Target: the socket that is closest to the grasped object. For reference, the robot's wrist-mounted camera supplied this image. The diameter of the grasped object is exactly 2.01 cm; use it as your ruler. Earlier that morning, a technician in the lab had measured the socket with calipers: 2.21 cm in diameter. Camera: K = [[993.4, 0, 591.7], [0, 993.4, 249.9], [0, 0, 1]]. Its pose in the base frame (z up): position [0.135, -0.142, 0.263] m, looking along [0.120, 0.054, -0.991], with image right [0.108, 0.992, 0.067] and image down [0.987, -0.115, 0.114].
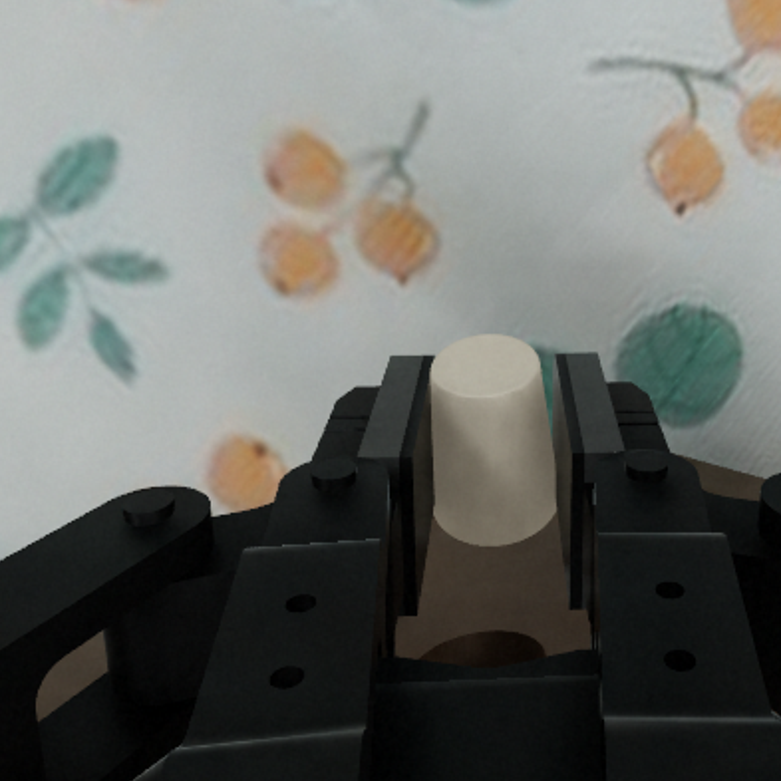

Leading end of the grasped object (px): (496, 499)
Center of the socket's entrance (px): (477, 665)
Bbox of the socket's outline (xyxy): [408, 630, 545, 705]
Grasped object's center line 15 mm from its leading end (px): (490, 426)
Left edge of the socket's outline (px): (408, 678)
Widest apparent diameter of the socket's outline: 139 px
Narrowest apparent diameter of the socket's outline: 70 px
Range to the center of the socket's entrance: 17.5 cm
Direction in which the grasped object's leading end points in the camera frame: [0.01, 0.87, 0.50]
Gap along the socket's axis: 27.0 mm
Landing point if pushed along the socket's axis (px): (516, 659)
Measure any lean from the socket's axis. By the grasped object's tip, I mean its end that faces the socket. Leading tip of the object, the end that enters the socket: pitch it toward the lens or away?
Toward the lens
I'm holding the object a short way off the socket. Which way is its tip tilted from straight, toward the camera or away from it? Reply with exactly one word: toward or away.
away
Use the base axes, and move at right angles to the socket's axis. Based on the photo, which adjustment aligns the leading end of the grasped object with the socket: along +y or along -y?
-y
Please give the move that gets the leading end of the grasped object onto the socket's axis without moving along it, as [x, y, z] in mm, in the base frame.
[0.0, -6.2, 0.2]
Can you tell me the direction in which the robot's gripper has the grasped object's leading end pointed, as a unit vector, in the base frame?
[0.92, -0.06, -0.40]
